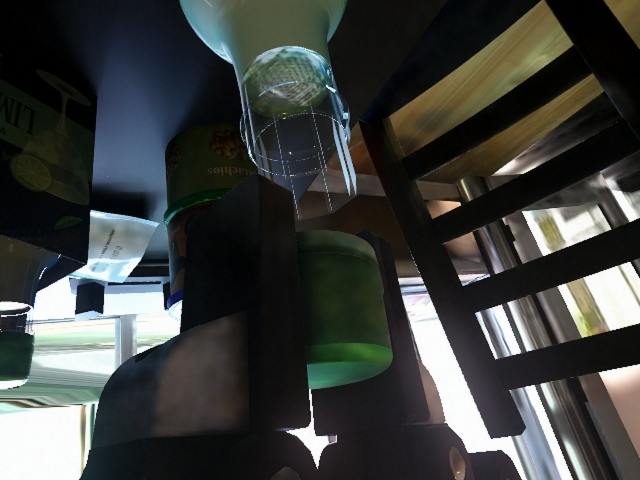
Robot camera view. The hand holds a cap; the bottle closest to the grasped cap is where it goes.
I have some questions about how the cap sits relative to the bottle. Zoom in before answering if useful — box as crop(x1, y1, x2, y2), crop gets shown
crop(140, 110, 490, 460)
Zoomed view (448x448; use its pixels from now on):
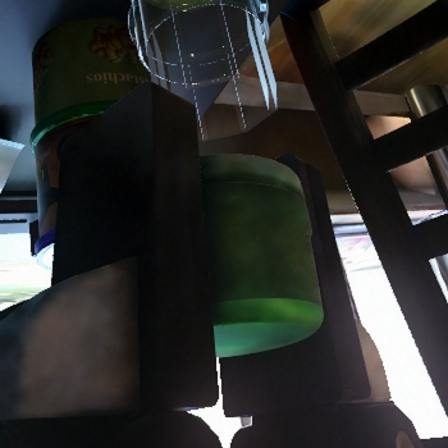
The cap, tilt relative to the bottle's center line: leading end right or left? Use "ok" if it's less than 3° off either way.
right
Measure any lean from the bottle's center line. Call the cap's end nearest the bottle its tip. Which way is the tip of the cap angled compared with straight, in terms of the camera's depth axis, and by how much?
Away from the camera, 6°
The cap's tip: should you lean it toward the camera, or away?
toward
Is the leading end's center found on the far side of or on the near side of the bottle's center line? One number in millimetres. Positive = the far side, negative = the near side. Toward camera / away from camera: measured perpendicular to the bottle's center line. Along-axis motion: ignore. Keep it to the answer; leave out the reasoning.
-2
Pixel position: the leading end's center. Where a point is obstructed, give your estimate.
(215, 198)
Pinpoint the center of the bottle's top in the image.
(219, 111)
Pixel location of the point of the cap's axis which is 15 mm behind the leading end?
(226, 298)
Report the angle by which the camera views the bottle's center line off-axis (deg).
60°
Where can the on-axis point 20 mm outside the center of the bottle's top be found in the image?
(244, 226)
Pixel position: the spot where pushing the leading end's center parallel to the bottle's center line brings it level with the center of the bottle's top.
(197, 108)
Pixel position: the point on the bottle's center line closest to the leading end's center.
(238, 198)
